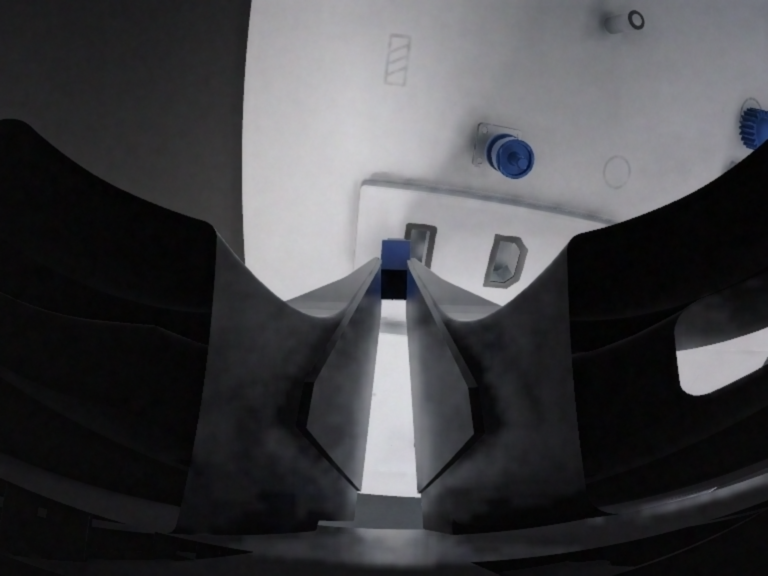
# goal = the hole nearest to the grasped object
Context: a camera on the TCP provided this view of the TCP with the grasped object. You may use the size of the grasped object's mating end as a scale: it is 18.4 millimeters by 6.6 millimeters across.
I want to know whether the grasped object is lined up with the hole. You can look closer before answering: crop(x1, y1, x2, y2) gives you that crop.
crop(330, 190, 470, 330)
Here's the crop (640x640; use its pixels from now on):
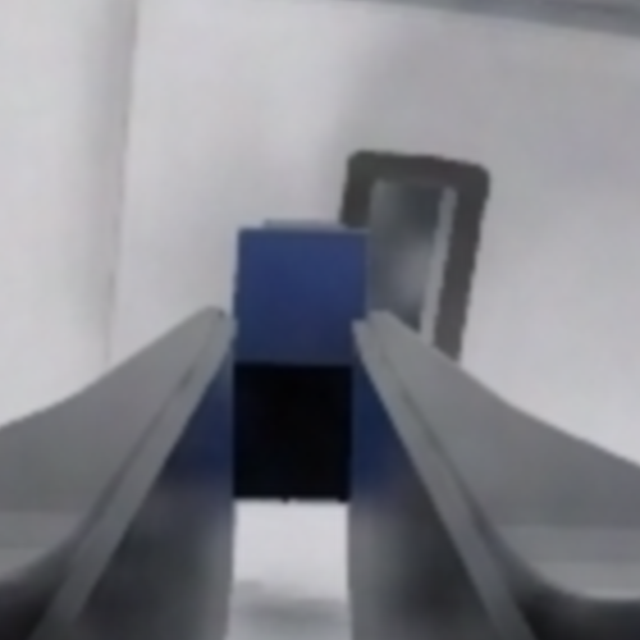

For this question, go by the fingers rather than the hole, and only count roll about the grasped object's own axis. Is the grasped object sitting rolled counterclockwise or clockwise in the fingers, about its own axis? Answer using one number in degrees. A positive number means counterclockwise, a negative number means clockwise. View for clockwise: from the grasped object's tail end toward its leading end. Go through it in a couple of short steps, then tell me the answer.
Across its leading end, its midline runs from [260, 330] to [341, 332]
Square in the fingers, that would run from [260, 330] to [341, 332]
So it's rolled about 0°
Answer: 0

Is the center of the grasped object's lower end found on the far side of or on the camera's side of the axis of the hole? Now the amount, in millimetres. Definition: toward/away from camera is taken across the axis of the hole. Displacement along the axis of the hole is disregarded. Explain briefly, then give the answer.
Leading end at [300, 331], hole at [400, 288]
Gap along the axis ≈ 10.3 mm
Pushed straight in, it lands at [301, 281]
Its miss has a component of 12.6 px towards the camera
Scale that way ≈ 10.59 px/mm
Offset = 12.6 / 10.59 = 1.2 mm
Answer: camera's side, 1.2 mm

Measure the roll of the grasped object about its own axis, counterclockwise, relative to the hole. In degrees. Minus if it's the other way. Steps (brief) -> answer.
Across its leading end, its midline runs from [260, 330] to [341, 332]
Matched to the hole, that would run from [260, 326] to [340, 336]
So it's rolled about 6° counterclockwise
Answer: +6

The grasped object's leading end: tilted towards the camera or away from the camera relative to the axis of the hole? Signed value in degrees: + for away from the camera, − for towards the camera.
+10

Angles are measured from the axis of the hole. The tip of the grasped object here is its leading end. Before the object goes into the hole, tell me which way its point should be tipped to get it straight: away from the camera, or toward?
Toward
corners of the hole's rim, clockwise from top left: [372, 178], [460, 189], [425, 392], [342, 383]
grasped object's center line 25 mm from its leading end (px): [297, 428]
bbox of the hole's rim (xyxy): [342, 178, 460, 392]
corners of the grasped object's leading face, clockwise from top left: [262, 219], [344, 221], [337, 439], [258, 437]
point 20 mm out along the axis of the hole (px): [413, 392]
